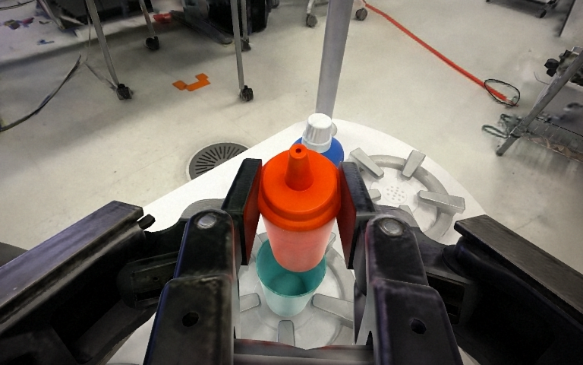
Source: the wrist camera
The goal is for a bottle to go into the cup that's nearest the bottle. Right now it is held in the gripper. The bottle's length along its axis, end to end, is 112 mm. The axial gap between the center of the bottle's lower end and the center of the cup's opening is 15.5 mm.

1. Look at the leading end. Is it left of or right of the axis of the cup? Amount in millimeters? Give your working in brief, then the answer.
Leading end at [298, 244], cup at [291, 261]
Gap along the axis ≈ 15.5 mm
Pushed straight in, it lands at [296, 255]
Its miss has a component of 4.7 px right
Scale that way ≈ 1.44 px/mm
Offset = 4.7 / 1.44 = 3.3 mm
=> 3.3 mm right
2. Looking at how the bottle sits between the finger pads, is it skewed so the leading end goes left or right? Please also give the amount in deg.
2° right
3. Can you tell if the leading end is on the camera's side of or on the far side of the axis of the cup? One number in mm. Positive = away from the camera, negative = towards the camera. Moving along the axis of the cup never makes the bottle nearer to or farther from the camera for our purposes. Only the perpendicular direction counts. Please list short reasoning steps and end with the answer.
Leading end at [298, 244], cup at [291, 261]
Gap along the axis ≈ 15.5 mm
Pushed straight in, it lands at [296, 255]
Its miss has a component of 6.5 px away from the camera
Scale that way ≈ 1.35 px/mm
Offset = 6.5 / 1.35 = 4.8 mm
=> 4.8
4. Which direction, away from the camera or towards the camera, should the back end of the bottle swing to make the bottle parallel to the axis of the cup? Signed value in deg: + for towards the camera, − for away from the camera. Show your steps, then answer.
Leading end at [298, 244]
50 mm back along its center line: [298, 218]
If it were straight, that would be at [305, 199]
The difference has a component of 18.4 px towards the camera
At about 1.62 px/mm, that's 18.4 / 1.62 = 11.4 mm
Its back end leans asin(11.4 / 50) = 13° that way, so its leading end points away from the camera
=> -13
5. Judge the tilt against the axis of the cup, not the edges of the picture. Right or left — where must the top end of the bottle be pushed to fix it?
It must be pushed to the right.
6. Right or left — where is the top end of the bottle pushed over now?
It is pushed over to the left.
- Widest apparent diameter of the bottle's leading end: 53 px
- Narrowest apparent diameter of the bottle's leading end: 53 px
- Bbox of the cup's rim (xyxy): [257, 231, 324, 295]
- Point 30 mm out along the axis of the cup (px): [294, 239]
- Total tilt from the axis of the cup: 13°
